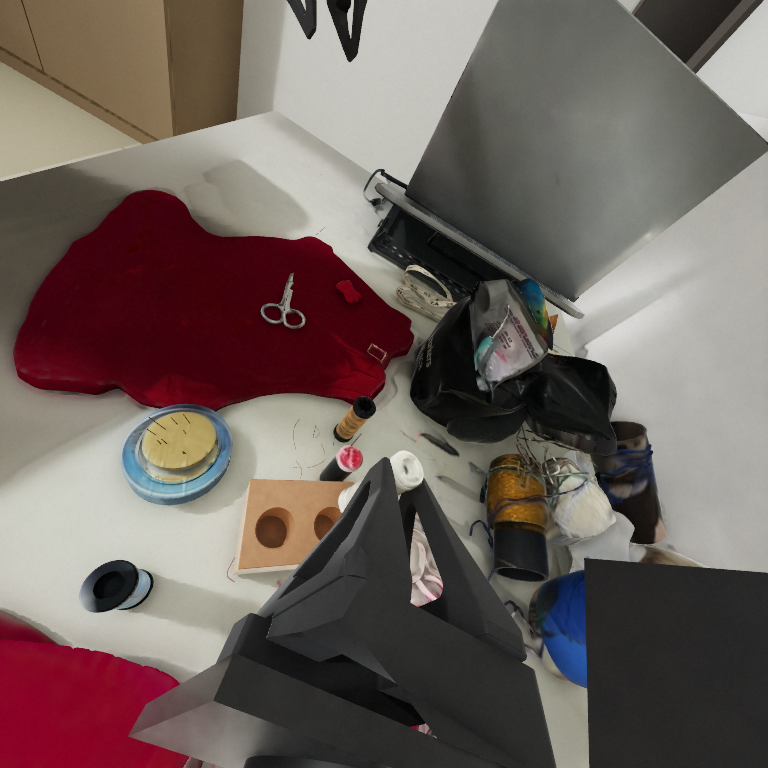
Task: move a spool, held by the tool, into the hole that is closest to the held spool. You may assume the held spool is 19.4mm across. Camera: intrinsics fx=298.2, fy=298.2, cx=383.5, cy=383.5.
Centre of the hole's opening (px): (331, 525)
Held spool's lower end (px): (351, 504)
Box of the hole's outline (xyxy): [313, 506, 347, 544]
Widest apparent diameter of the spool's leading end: 33 px
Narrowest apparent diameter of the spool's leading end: 26 px
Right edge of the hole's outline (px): (347, 526)
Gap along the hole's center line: 0.025 m
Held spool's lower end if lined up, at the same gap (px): (343, 517)
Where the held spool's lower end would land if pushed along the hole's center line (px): (338, 512)
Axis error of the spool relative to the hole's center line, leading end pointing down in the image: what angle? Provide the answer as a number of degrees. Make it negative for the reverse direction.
6
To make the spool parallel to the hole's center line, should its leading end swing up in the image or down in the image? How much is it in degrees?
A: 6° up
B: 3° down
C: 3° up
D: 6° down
A
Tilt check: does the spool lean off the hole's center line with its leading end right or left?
Left
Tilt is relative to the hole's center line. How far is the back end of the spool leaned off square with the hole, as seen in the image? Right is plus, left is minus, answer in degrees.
10°
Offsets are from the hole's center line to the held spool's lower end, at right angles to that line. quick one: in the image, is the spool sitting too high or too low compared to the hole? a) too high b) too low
a
